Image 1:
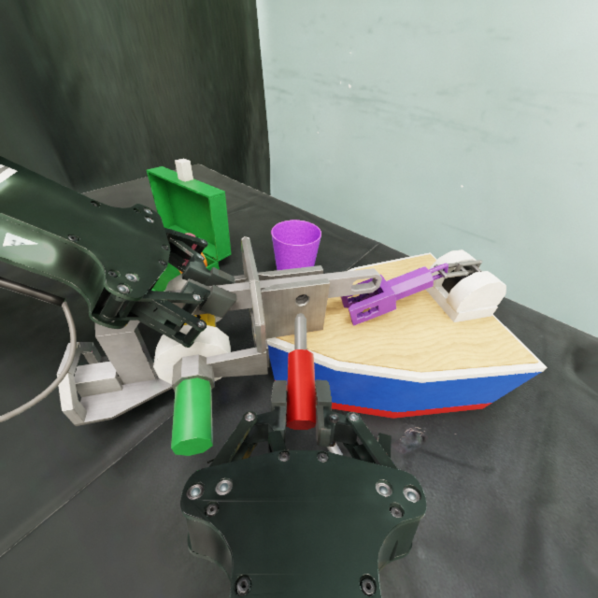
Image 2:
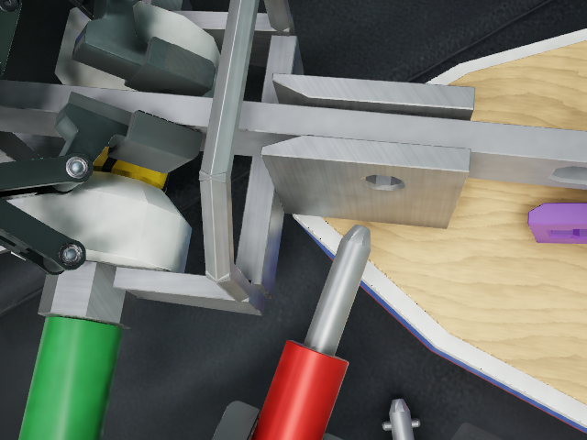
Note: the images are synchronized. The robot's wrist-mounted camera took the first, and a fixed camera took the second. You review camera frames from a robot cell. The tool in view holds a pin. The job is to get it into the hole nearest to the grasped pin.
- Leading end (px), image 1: (300, 314)
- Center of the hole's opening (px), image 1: (302, 300)
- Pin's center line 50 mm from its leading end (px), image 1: (300, 380)
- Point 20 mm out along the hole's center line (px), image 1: (309, 319)
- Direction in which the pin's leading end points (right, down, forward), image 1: [0.00, -0.75, 0.66]
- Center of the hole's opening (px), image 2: (383, 182)
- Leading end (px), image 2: (362, 226)
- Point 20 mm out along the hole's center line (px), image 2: (374, 258)
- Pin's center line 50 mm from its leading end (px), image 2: (295, 414)
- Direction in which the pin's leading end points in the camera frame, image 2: [0.34, -0.93, 0.12]
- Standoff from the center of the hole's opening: 11.4 mm
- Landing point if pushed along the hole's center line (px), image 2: (367, 185)
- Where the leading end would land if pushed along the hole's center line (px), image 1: (296, 304)
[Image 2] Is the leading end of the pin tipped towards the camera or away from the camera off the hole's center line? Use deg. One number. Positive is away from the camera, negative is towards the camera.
-6
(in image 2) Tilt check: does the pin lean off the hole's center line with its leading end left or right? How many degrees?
Right, 13°
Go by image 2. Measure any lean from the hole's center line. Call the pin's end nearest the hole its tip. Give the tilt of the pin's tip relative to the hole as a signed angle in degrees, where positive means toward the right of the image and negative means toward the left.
+13°
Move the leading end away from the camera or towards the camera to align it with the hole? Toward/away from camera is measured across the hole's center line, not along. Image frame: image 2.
Towards
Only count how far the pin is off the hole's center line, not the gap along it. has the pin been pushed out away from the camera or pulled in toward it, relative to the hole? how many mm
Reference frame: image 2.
pushed out away from the camera, 3.3 mm
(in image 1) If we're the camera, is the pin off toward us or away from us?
away from us
